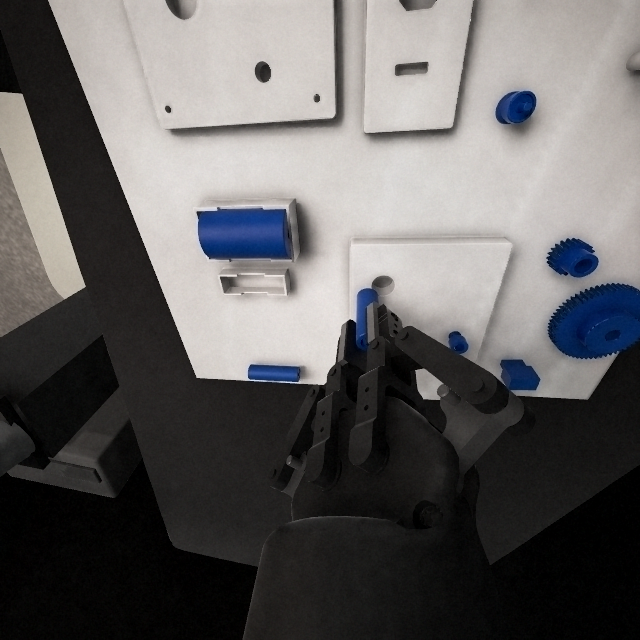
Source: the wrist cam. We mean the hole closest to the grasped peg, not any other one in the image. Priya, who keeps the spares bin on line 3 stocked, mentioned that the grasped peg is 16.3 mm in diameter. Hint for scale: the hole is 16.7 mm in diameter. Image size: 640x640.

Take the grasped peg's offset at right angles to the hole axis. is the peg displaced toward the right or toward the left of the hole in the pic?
toward the left

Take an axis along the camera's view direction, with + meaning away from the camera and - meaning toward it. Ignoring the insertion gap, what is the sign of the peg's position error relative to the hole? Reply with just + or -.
+

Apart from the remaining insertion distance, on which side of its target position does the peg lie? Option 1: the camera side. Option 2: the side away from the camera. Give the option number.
2
